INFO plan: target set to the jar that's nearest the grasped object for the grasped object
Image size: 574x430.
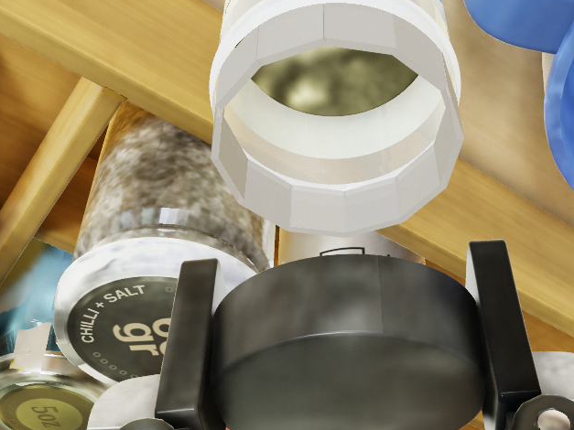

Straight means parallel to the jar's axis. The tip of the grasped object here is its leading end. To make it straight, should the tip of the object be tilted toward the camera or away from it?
The tip should be tilted 8° away from the camera.
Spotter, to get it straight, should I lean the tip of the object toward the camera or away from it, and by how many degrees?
Away from the camera, 8°
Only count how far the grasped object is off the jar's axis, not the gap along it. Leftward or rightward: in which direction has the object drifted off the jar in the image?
Rightward
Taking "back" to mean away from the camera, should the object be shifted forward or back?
forward
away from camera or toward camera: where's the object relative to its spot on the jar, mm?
away from camera, 30 mm
